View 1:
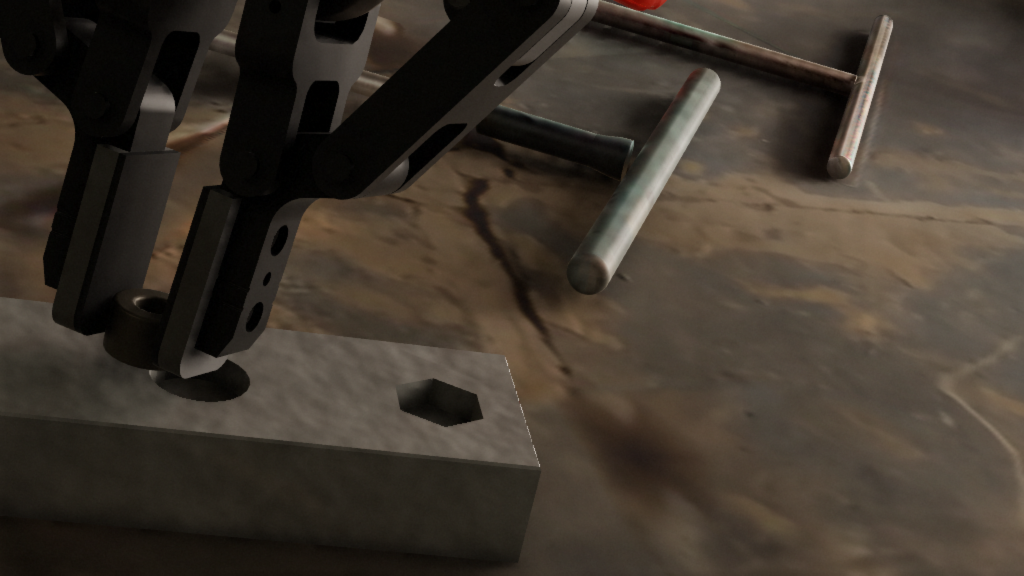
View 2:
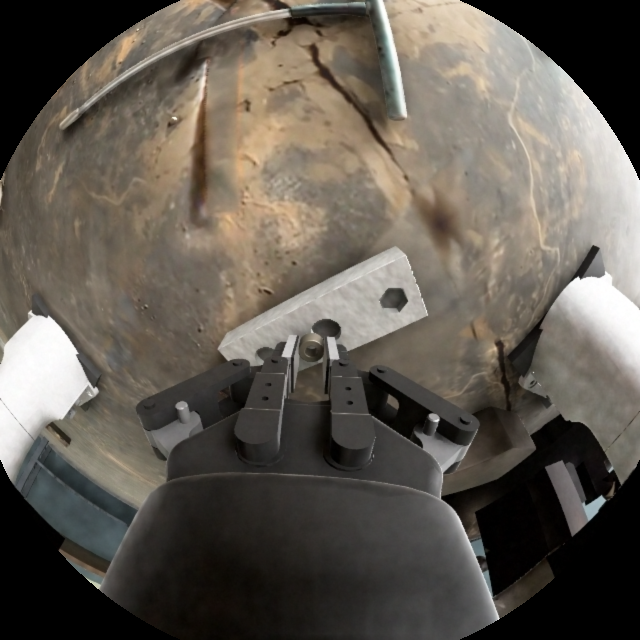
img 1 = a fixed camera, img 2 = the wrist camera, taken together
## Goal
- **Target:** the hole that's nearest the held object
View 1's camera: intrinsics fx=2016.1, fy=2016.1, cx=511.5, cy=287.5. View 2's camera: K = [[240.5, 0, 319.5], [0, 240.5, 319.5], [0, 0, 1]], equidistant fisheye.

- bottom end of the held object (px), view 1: (144, 353)
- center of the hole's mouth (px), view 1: (199, 375)
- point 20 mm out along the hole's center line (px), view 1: (214, 288)
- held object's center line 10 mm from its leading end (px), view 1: (154, 307)
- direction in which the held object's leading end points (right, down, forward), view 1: [-0.27, 0.91, 0.32]
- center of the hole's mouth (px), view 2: (326, 331)
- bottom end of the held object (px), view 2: (311, 343)
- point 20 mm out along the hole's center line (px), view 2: (326, 349)
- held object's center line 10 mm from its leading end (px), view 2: (311, 351)
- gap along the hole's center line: 4.4 mm
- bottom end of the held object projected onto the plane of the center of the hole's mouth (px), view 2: (312, 339)
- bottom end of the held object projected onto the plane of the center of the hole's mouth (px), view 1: (141, 372)
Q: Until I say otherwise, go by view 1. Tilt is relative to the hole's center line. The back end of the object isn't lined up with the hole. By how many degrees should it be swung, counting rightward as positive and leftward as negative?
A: -4°
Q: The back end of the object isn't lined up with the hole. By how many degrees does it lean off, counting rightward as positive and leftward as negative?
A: +4°
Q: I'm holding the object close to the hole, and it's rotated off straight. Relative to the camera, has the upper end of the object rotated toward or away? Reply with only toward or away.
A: away
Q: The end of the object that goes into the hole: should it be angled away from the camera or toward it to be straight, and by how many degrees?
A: Away from the camera, 5°
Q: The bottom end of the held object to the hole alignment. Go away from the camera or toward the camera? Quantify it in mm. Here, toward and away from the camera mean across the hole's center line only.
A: away, 2.1 mm
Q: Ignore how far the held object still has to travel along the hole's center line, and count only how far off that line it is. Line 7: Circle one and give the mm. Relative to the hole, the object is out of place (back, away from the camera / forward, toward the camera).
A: Forward, toward the camera, 2.1 mm
